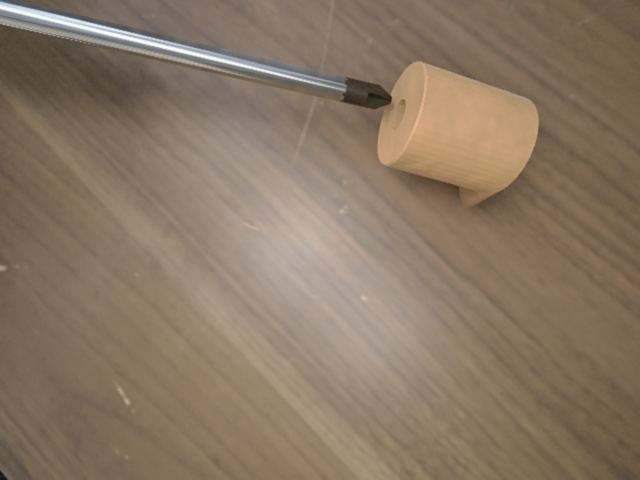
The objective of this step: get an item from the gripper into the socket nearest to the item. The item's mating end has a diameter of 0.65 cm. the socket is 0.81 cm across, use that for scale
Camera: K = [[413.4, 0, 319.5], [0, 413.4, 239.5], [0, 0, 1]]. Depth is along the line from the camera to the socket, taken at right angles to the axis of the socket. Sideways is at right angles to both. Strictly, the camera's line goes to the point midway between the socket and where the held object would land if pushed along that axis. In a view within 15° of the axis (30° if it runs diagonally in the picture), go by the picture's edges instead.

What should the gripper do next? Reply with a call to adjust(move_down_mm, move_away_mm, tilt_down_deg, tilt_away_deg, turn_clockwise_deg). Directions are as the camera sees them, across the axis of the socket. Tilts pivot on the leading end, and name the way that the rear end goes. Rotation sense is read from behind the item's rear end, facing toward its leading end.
adjust(2.9, -5.6, -4, -5, 0)
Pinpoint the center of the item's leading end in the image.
x=390, y=100
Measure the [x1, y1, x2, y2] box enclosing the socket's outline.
[391, 99, 405, 129]
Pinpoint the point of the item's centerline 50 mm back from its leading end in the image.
x=209, y=58
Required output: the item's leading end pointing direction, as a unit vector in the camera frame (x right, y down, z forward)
[0.98, 0.18, 0.11]
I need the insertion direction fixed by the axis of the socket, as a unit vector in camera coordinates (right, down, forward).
[0.95, 0.21, 0.23]
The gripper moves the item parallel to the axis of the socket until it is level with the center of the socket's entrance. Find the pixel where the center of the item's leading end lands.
x=396, y=102
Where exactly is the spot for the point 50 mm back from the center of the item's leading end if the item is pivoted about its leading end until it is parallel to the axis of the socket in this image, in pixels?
x=208, y=42
